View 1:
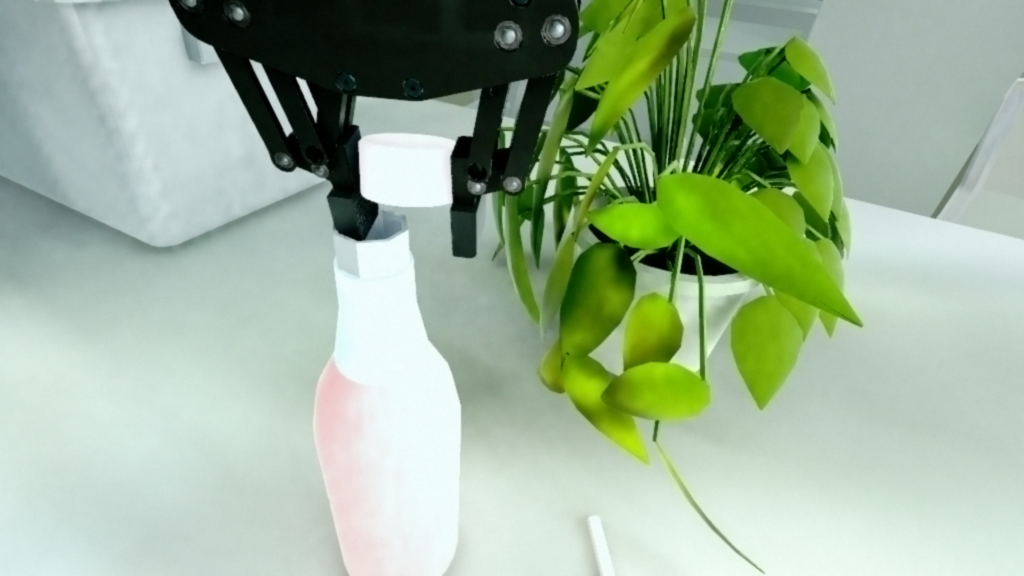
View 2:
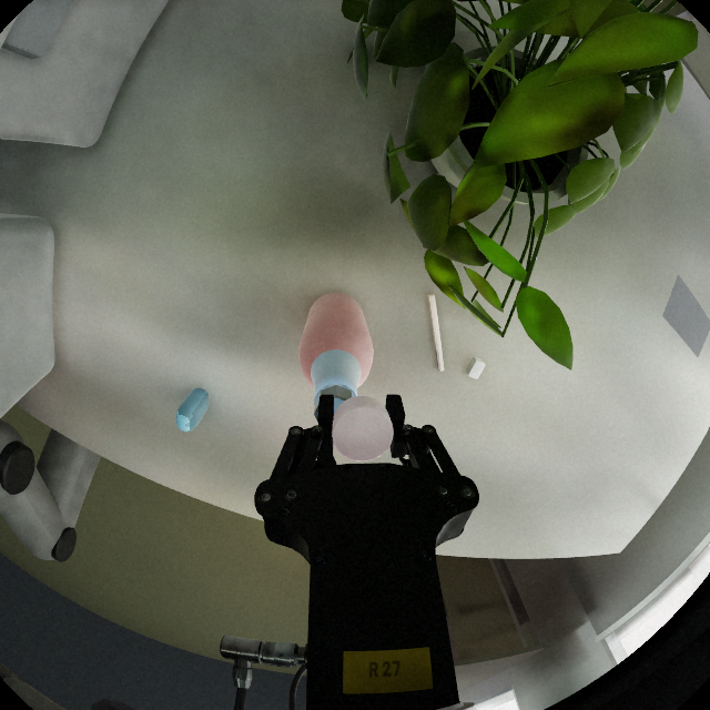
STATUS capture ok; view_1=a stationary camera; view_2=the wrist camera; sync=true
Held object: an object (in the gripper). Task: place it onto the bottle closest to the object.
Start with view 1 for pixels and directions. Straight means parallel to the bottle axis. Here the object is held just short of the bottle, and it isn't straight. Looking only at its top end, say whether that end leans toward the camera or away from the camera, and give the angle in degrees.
Away from the camera, 10°
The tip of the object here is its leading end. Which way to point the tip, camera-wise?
Away from the camera.
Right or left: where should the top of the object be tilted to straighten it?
left
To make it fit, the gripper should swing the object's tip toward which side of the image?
Right
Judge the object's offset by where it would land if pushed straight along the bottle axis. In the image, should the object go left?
Yes
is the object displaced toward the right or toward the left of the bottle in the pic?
toward the right
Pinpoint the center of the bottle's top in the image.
(370, 224)
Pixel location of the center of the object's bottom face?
(411, 193)
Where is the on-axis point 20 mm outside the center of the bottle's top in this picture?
(364, 165)
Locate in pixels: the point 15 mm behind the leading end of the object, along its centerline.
(411, 144)
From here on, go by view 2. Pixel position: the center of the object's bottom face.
(361, 422)
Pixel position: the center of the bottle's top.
(336, 414)
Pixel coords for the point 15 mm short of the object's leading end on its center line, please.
(362, 434)
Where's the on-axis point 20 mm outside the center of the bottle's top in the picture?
(336, 435)
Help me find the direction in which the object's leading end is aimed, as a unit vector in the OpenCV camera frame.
[-0.04, -0.18, 0.98]
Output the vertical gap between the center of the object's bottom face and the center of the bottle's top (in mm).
11.6 mm
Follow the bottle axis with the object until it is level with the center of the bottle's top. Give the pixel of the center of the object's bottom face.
(359, 411)
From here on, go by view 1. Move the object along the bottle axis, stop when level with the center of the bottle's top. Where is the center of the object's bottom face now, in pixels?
(412, 226)
